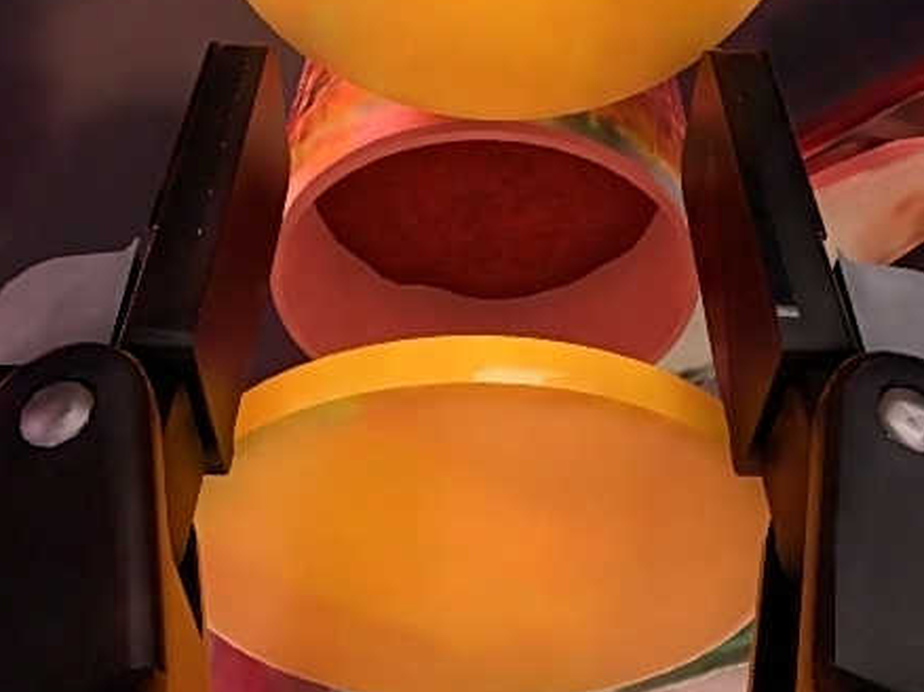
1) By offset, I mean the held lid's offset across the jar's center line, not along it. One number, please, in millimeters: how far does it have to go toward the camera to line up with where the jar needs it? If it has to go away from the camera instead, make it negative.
-4.9 mm
